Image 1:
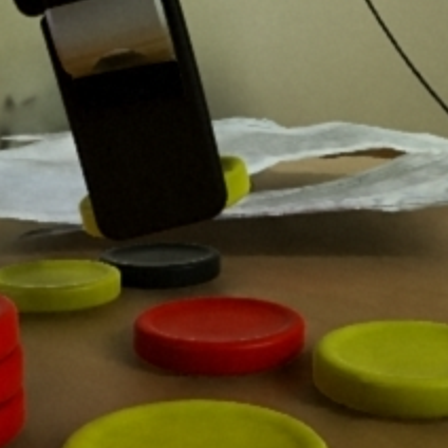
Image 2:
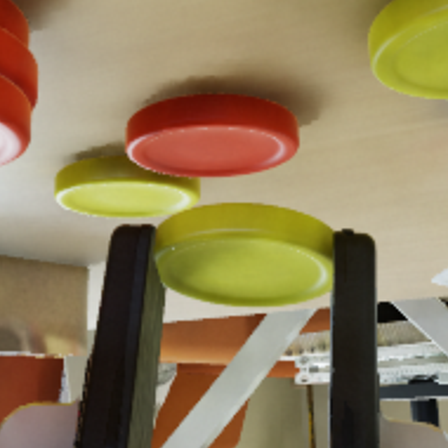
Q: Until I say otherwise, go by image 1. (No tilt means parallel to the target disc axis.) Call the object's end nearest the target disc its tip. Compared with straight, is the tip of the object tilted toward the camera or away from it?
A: The tip is tilted 4.9° away from the camera.

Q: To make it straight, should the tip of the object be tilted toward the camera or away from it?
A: The tip should be tilted 4.9° toward the camera.

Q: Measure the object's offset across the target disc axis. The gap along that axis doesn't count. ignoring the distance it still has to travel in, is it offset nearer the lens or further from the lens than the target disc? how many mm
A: further from the lens, 5.5 mm

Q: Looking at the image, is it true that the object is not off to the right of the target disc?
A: Yes

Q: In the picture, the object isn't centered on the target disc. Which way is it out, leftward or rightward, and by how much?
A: Leftward, 9.1 mm

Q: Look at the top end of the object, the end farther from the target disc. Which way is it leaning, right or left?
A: Left
